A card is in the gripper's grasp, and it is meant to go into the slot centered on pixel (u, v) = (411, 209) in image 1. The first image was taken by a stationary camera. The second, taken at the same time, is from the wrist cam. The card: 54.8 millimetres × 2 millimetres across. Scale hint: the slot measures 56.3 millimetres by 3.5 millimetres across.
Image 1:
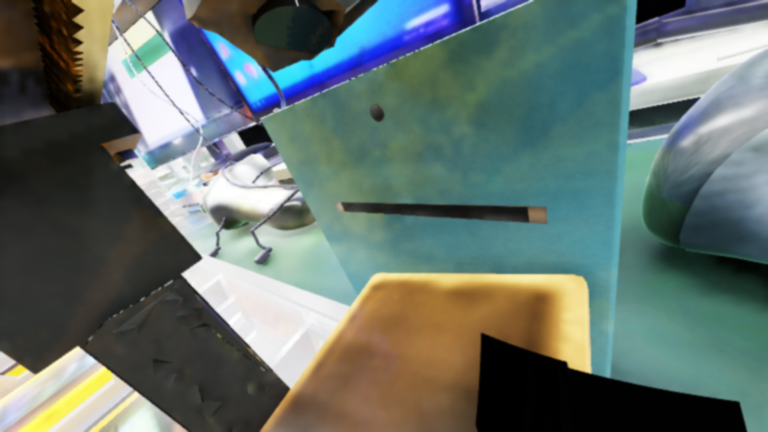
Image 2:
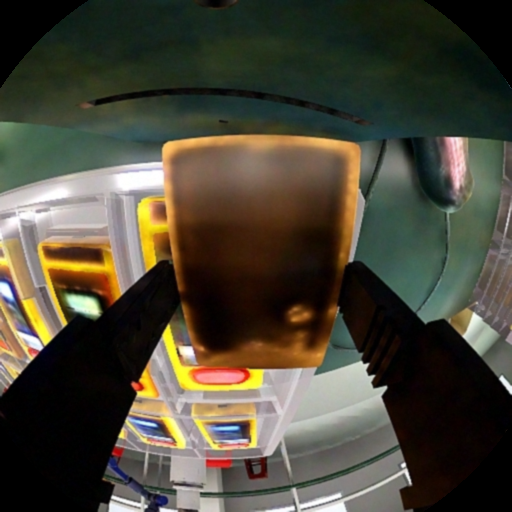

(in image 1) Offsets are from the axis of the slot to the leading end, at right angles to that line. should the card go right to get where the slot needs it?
no
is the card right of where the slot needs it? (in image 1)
yes
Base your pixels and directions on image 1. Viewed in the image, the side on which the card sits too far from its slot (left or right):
Right
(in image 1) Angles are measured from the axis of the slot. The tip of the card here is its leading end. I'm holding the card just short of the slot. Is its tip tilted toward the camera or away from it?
Away from the camera.
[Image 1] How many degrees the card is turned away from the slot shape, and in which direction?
9° counterclockwise
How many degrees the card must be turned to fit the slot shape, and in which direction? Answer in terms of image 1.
9° clockwise
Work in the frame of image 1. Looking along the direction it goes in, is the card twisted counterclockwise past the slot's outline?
Yes.
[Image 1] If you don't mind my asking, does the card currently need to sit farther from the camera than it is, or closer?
closer
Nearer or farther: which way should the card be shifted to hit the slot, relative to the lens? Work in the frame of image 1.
Nearer
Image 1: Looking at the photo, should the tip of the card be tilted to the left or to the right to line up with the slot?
To the right.
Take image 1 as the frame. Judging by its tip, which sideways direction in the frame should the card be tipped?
Right
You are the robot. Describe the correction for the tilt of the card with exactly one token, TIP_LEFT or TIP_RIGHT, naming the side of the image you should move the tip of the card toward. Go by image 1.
TIP_RIGHT
